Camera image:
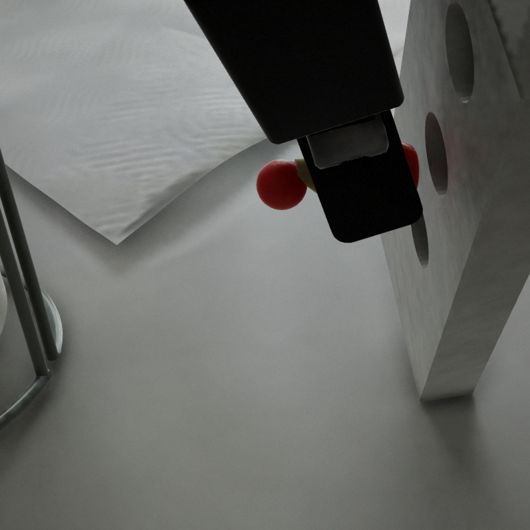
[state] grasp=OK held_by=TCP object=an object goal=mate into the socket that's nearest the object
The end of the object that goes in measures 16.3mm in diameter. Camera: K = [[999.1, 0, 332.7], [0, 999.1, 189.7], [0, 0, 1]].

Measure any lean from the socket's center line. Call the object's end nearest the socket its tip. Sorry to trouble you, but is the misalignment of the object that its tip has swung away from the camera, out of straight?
Yes
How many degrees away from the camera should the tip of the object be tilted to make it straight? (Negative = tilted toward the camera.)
-4.2°
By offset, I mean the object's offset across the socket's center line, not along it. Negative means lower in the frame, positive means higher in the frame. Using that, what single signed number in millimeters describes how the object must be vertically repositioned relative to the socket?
+3.1 mm
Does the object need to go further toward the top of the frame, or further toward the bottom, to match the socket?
Further toward the top
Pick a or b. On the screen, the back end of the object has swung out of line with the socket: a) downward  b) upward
b
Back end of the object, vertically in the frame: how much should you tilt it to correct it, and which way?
7.9°, down
